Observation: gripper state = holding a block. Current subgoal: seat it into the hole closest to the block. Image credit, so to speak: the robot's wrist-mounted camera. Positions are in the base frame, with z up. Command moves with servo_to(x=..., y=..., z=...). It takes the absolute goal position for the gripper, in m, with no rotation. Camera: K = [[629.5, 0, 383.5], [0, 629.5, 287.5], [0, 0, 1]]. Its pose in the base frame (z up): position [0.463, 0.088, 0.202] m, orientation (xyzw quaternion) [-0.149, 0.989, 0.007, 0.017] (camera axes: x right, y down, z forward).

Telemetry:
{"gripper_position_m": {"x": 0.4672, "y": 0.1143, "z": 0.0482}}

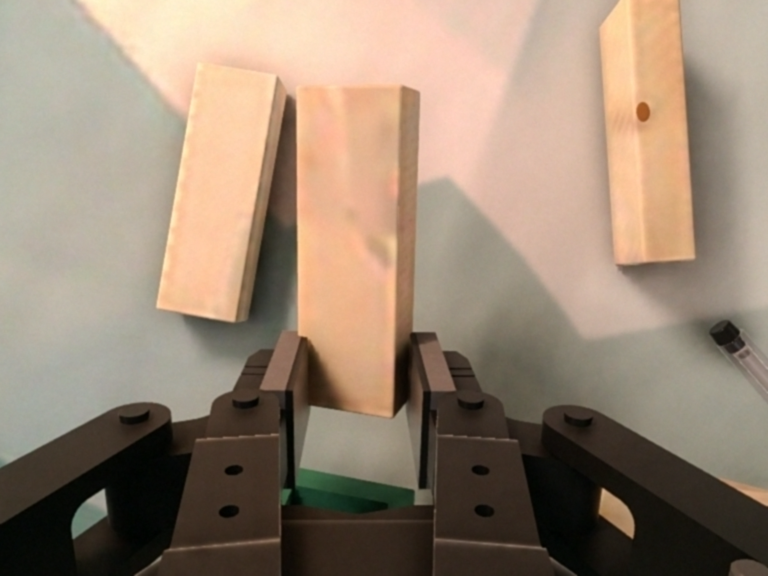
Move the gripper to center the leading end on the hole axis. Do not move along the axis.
servo_to(x=0.4672, y=0.1151, z=0.0522)
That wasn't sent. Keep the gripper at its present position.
servo_to(x=0.4672, y=0.1143, z=0.0482)
